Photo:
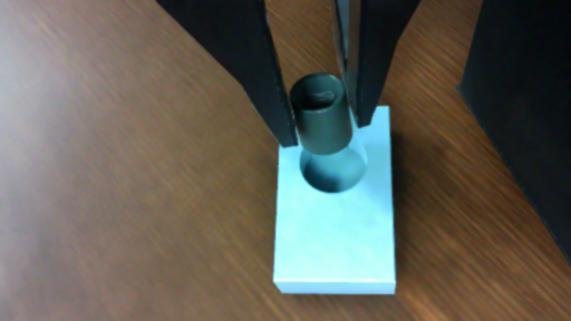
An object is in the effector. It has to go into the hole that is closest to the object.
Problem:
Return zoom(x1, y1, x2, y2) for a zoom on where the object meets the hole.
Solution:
zoom(230, 50, 390, 210)
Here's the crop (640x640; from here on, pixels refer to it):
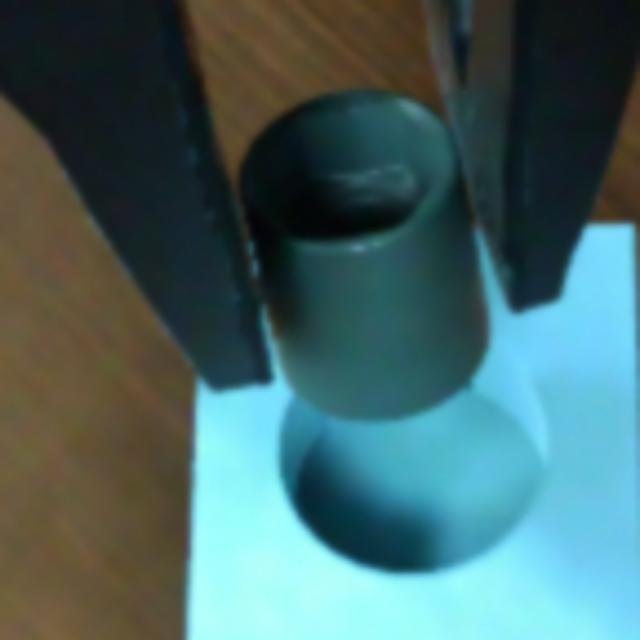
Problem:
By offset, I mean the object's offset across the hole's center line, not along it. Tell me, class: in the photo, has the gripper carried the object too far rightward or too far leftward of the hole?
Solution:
It has carried it too far leftward.
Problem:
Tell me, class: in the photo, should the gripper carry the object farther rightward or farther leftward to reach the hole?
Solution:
It should carry it farther rightward.
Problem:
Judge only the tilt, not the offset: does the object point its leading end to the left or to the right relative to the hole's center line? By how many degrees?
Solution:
Right, 1°
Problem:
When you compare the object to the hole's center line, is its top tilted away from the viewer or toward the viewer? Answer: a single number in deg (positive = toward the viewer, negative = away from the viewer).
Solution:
-15
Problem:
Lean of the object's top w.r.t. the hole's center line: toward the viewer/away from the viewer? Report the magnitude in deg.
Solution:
Away, 15°
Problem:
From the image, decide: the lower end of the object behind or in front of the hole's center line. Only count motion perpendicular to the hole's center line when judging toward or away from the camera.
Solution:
Behind
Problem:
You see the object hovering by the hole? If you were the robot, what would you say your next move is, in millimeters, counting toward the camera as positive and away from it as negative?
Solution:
+2 mm
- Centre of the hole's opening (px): (411,446)
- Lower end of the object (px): (384,343)
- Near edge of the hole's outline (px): (434,572)
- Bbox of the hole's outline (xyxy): [278, 323, 547, 574]
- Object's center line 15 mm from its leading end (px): (355,203)
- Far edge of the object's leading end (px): (371,265)
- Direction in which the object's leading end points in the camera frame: [0.18, 0.62, 0.77]
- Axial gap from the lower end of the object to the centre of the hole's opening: 14 mm
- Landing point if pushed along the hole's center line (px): (398,420)
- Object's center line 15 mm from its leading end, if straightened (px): (367,248)
